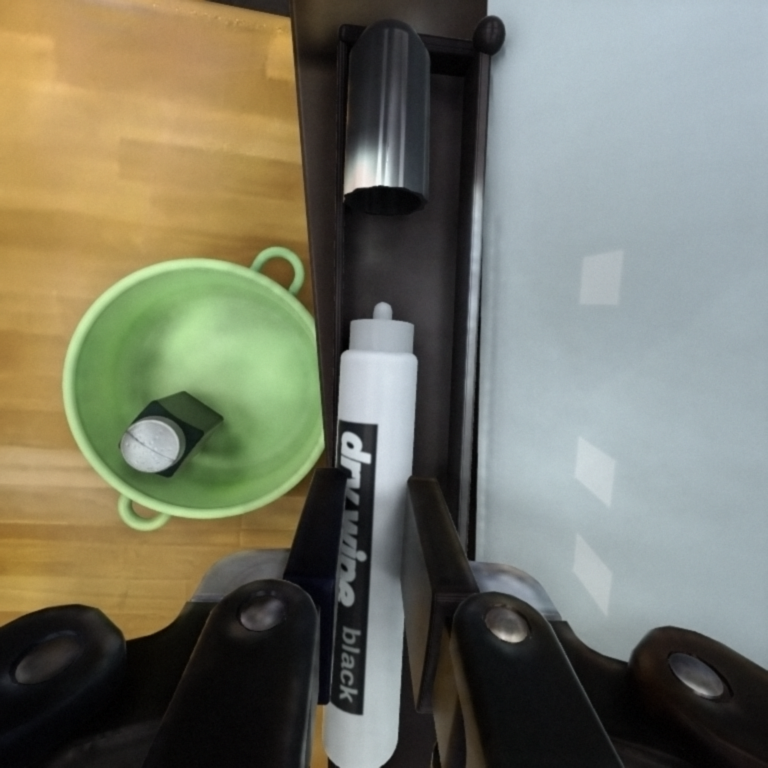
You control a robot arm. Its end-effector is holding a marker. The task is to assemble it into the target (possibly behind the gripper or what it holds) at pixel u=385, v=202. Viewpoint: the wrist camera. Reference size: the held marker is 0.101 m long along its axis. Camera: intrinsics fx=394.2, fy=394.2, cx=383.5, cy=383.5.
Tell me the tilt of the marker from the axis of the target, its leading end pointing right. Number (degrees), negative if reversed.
1
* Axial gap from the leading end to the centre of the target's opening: 21.2 mm
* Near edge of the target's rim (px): (385, 187)
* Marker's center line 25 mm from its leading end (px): (377, 411)
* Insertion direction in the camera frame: [0.03, -0.99, -0.10]
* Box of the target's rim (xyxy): [349, 187, 421, 214]
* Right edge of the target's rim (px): (421, 203)
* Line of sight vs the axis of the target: 71°
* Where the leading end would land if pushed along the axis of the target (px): (386, 205)
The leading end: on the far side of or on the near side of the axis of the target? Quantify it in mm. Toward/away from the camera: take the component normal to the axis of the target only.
Far side, 1.8 mm
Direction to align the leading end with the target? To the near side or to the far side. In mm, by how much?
Near side, 1.8 mm
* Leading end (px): (383, 302)
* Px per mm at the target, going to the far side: 1.6
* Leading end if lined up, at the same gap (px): (382, 301)
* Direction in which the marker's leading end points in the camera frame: [0.05, -1.00, -0.01]
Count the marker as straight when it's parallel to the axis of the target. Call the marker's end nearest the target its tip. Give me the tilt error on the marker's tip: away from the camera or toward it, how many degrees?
Away from the camera, 5°
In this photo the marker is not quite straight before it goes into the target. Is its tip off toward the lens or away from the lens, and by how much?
Away from the lens, 5°
